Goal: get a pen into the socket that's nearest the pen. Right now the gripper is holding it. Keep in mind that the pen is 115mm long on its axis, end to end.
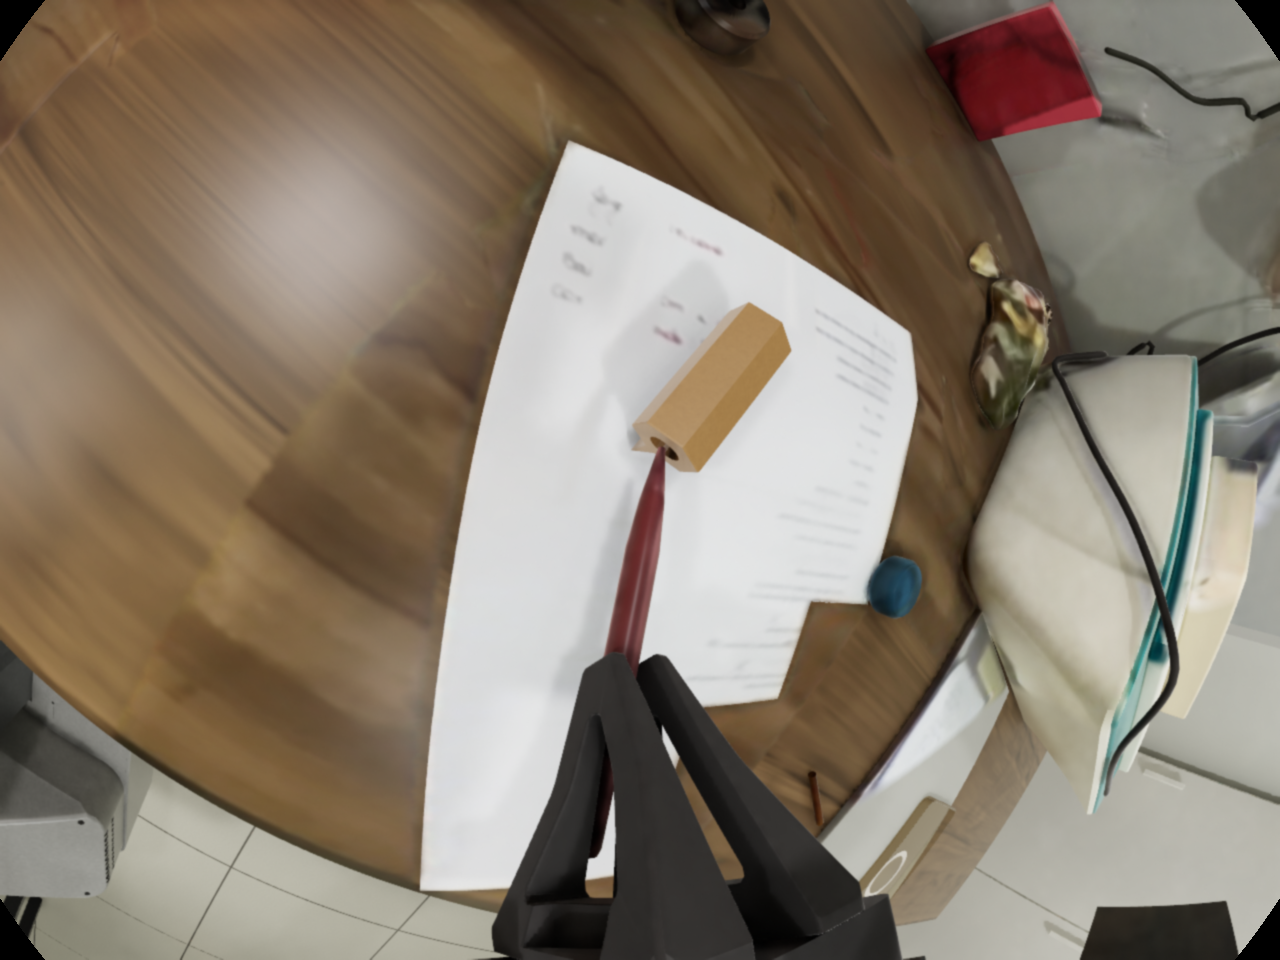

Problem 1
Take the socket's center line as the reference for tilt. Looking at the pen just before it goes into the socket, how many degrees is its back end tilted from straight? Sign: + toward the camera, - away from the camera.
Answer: +6°
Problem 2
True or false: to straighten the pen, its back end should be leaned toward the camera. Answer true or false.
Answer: false
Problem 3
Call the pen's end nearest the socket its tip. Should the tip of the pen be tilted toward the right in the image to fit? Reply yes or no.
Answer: yes
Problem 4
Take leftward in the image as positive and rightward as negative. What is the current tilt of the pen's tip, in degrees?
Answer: 27°
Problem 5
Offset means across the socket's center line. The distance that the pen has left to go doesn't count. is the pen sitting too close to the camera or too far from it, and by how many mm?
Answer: too close to the camera, 6 mm
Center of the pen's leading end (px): (662, 446)
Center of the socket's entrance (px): (664, 448)
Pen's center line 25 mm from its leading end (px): (645, 533)
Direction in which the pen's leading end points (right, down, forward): [0.19, -0.94, 0.27]
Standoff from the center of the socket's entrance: 2 mm
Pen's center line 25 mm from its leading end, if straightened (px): (605, 515)
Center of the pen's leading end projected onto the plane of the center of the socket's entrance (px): (665, 442)
